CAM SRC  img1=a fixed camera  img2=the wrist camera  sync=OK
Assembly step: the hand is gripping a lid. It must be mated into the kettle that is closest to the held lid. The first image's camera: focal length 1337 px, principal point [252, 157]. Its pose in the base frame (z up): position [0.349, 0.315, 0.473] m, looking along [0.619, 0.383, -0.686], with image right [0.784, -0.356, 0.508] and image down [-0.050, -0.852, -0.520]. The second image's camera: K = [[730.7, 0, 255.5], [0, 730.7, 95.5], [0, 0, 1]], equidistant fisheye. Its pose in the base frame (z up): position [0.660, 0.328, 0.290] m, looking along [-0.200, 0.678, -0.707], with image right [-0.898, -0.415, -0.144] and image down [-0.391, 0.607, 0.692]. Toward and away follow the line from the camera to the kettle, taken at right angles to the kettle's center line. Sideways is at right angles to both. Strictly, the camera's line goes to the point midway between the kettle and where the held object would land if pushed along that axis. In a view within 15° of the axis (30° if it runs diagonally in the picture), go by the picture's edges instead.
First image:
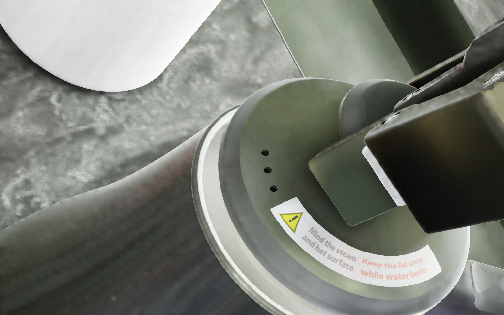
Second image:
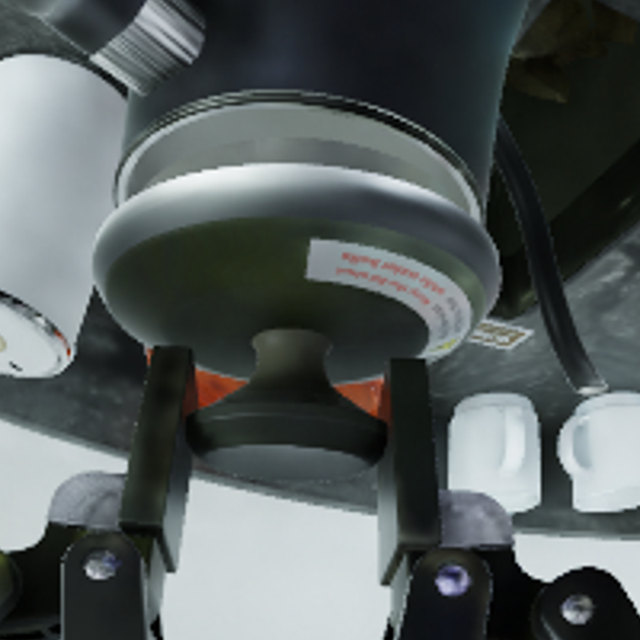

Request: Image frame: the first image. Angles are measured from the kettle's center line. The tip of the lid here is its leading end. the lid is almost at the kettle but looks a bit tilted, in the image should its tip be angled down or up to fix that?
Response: its tip should be angled up.
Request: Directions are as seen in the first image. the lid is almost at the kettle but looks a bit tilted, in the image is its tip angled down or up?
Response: its tip is angled down.
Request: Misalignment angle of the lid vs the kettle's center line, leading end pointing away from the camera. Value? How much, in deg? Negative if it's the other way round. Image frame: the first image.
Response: 4
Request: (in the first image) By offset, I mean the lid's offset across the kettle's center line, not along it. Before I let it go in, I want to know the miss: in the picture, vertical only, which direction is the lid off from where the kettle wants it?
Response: Down
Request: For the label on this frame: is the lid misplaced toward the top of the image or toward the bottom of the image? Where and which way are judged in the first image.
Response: Bottom
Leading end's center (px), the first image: [327, 215]
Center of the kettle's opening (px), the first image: [313, 212]
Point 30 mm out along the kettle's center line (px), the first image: [370, 160]
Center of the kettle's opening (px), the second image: [296, 233]
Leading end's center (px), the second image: [297, 240]
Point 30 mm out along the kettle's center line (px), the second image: [278, 359]
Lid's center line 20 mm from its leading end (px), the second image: [293, 327]
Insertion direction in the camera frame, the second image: [0.14, -0.69, 0.71]
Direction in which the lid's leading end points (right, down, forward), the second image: [0.07, -0.74, 0.67]
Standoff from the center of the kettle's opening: 4 mm
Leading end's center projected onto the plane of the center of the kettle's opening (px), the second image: [299, 224]
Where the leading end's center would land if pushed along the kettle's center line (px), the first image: [320, 222]
